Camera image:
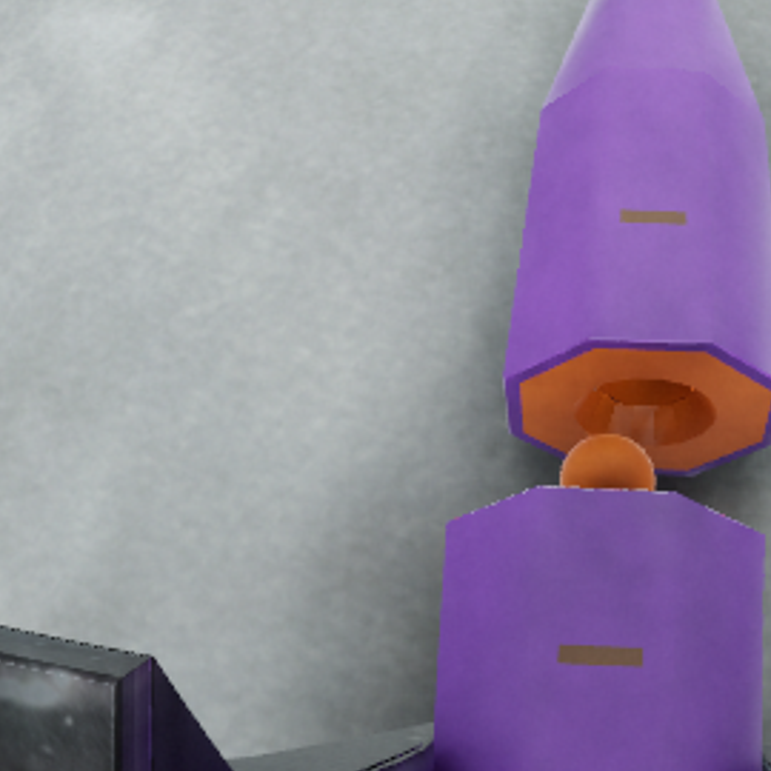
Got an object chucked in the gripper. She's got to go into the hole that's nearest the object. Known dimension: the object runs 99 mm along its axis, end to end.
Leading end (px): (609,439)
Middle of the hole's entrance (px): (645,413)
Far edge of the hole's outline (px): (643,444)
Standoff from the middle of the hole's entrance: 5 mm
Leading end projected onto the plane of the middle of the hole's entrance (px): (610,400)

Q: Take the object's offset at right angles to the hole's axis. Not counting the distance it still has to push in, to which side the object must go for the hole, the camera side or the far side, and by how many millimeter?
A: To the far side, 3 mm.

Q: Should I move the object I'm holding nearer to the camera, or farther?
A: I should move it farther.
